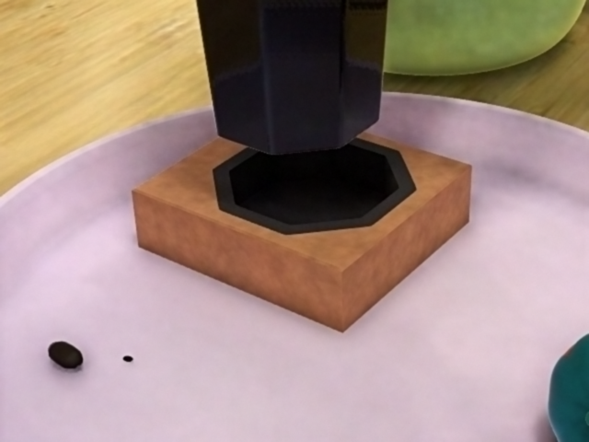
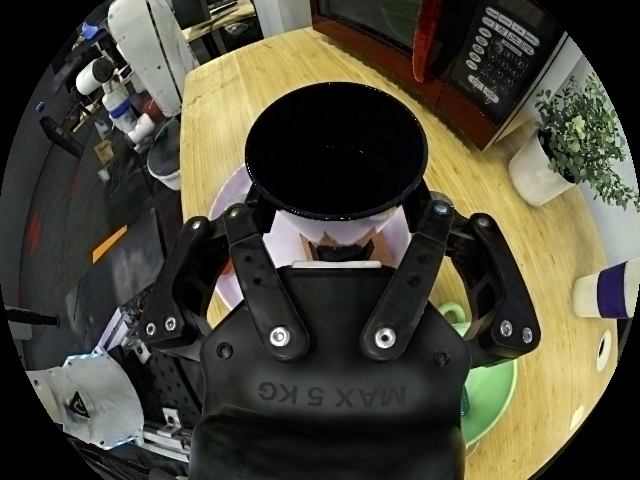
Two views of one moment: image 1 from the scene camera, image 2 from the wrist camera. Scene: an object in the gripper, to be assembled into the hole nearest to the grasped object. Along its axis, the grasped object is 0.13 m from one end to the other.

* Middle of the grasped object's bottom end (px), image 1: x=294, y=114
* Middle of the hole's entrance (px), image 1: x=312, y=179
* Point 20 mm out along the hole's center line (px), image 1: x=311, y=125
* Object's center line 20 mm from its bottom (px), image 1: x=292, y=56
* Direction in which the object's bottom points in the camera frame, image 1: [0.04, 0.84, 0.54]
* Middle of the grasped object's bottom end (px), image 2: x=340, y=231
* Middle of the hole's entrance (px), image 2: x=341, y=245
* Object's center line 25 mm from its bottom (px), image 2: x=339, y=222
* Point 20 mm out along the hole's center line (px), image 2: x=341, y=240
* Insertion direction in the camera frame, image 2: [0.10, 0.26, 0.96]
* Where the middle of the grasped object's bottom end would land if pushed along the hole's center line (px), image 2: x=340, y=238
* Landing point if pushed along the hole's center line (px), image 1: x=297, y=186
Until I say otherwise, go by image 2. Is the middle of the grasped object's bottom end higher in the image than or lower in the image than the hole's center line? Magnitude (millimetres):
6.7 mm higher
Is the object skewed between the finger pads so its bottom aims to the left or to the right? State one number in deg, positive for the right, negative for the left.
0.0
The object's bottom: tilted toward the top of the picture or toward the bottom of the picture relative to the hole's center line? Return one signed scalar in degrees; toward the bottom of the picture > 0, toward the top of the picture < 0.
0.5
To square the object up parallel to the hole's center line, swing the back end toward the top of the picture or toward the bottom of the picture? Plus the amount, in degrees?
0.5° down
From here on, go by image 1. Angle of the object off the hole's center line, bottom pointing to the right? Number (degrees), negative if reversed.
0.3
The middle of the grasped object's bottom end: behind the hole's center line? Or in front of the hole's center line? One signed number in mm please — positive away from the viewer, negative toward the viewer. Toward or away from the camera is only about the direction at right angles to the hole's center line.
-4.5
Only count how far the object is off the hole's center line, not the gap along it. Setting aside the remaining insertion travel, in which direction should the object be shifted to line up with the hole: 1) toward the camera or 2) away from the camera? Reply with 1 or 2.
2
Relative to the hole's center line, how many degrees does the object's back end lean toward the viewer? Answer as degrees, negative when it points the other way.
0.4
